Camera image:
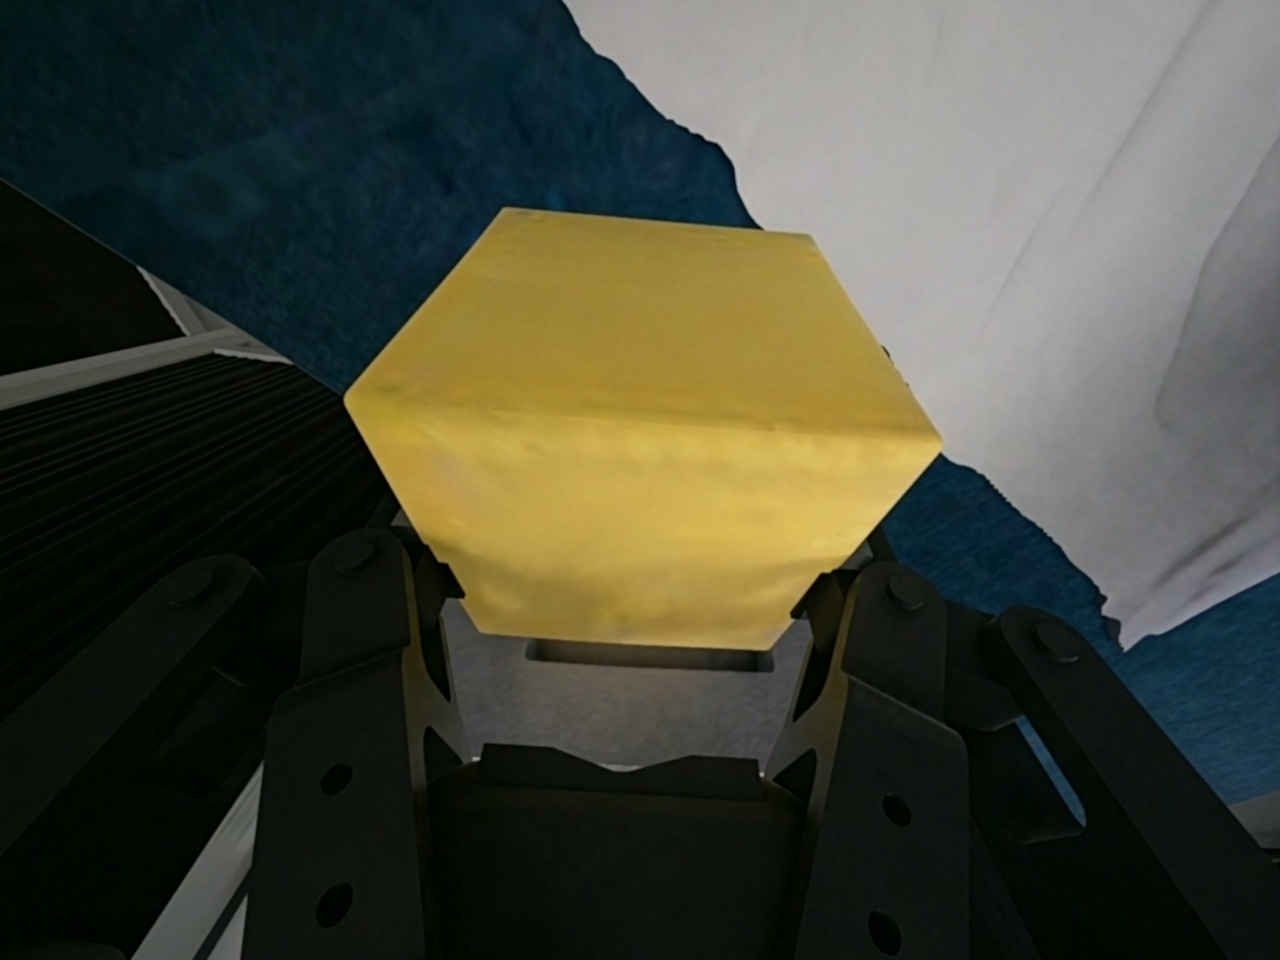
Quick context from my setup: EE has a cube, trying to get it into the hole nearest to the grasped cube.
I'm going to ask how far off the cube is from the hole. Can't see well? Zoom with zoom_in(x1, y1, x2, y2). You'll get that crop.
zoom_in(160, 160, 860, 860)
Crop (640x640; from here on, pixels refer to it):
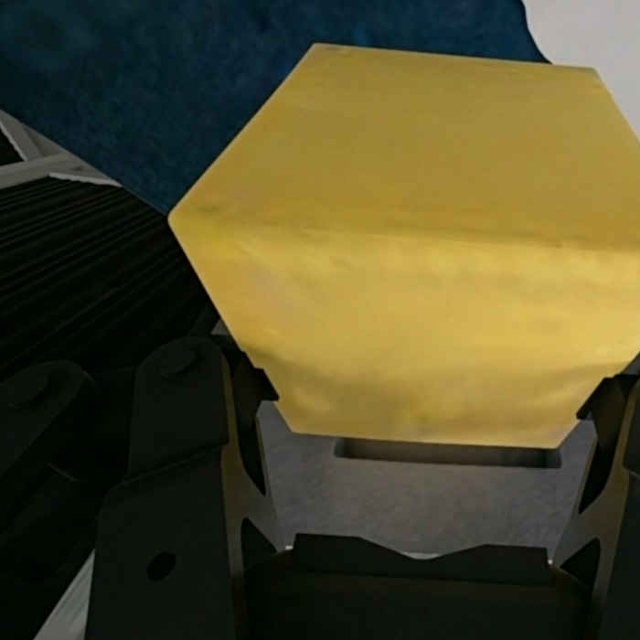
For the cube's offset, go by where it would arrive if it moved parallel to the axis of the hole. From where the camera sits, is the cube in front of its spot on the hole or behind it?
in front
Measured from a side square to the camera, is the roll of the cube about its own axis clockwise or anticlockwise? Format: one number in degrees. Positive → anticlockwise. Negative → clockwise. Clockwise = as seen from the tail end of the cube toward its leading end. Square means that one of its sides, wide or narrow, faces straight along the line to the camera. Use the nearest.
1
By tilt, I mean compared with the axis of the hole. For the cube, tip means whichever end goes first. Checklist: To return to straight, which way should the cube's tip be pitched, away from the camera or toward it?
The tip should be pitched 8° away from the camera.
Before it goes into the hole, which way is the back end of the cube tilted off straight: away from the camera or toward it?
The back end is tilted 8° away from the camera.
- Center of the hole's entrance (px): (451, 358)
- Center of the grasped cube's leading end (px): (432, 334)
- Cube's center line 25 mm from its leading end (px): (436, 282)
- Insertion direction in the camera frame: [-0.05, 0.55, 0.83]
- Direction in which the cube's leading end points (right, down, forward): [-0.07, 0.66, 0.75]
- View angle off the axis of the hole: 24°
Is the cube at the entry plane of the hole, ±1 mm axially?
No
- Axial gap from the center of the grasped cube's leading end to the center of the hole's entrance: 26.1 mm
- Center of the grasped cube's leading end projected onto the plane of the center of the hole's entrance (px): (429, 366)
